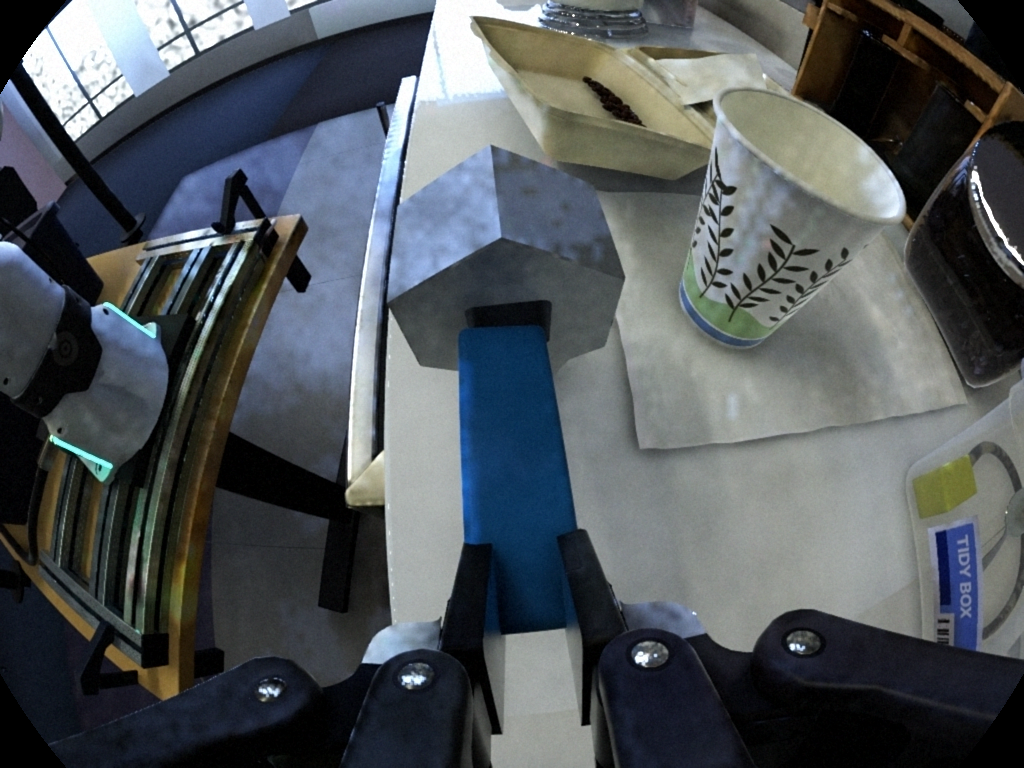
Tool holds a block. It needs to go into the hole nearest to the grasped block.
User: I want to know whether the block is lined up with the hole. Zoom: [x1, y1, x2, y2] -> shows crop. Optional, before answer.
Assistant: [230, 220, 660, 650]
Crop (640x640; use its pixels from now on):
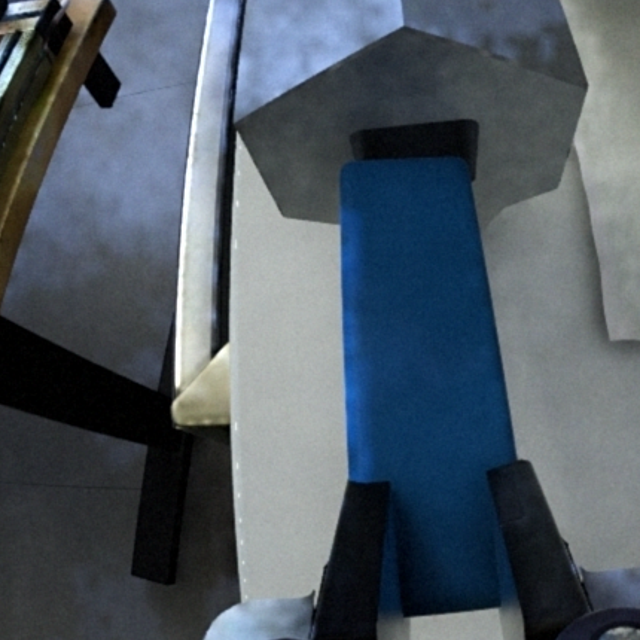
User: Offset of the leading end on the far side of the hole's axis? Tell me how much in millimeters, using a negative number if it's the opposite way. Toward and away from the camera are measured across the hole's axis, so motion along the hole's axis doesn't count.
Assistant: 0
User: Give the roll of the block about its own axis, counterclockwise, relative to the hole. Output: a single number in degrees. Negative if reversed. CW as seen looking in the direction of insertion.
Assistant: -5.9
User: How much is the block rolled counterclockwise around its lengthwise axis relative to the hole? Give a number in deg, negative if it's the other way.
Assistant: -5.9
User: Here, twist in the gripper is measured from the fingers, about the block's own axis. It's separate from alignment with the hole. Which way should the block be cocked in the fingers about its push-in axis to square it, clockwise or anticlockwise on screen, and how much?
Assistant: anticlockwise, 5.8°
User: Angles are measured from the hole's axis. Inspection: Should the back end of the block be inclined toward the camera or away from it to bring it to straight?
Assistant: The back end should be inclined 9.6° away from the camera.
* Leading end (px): (402, 194)
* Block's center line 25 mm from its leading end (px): (413, 304)
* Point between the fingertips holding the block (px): (443, 524)
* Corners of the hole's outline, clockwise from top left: (347, 131), (479, 117), (475, 183), (364, 195)
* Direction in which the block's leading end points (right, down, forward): [-0.09, -0.82, 0.56]
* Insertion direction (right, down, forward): [-0.10, -0.90, 0.42]
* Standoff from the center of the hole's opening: 8 mm
